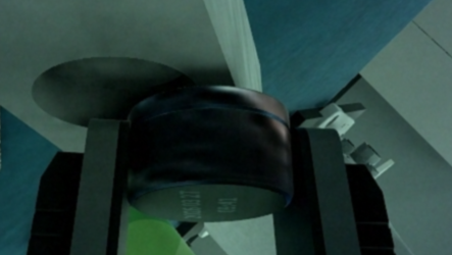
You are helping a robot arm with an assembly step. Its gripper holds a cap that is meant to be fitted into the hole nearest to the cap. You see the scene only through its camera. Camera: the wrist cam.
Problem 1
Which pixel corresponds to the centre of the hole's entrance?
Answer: [116, 98]
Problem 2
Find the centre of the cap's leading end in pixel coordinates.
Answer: [207, 121]
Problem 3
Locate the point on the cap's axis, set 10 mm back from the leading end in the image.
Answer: [208, 174]
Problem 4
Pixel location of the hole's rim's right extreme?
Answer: [200, 98]
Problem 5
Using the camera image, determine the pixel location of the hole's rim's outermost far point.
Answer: [122, 130]
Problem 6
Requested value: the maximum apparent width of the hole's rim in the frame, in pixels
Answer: 169
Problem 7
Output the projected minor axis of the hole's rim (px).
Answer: 73
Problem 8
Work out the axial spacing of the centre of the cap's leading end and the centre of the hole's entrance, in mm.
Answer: 3.8
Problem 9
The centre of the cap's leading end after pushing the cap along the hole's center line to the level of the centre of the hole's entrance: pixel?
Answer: [206, 101]
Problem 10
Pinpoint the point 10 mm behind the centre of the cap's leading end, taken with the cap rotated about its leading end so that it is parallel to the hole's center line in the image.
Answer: [209, 174]
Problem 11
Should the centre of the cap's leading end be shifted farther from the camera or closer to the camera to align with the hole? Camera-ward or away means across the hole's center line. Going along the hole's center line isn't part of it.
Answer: closer
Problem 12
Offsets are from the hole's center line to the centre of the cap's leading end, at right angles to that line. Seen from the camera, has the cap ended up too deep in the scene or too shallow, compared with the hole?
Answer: Too deep
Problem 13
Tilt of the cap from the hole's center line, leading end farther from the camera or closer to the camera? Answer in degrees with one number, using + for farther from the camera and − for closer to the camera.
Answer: 0
